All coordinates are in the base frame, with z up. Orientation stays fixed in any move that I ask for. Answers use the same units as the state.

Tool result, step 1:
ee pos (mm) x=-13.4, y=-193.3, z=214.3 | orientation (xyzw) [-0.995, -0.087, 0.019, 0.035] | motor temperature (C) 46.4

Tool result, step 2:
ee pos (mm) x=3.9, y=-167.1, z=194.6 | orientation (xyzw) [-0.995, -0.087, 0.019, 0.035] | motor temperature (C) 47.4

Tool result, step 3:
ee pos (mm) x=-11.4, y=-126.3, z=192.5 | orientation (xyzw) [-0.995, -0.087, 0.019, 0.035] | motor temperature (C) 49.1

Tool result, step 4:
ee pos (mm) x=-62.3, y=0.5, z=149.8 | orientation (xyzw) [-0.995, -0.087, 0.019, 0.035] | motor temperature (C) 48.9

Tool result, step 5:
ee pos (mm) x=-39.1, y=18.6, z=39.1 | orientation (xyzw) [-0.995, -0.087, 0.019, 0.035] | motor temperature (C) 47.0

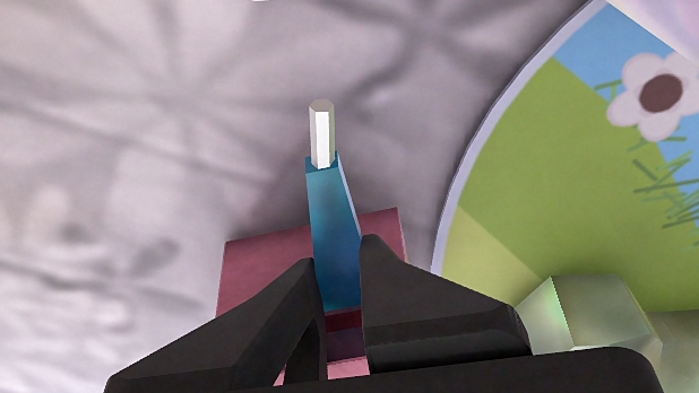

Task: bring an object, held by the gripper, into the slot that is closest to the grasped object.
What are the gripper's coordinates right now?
x=-39.1, y=18.6, z=39.1
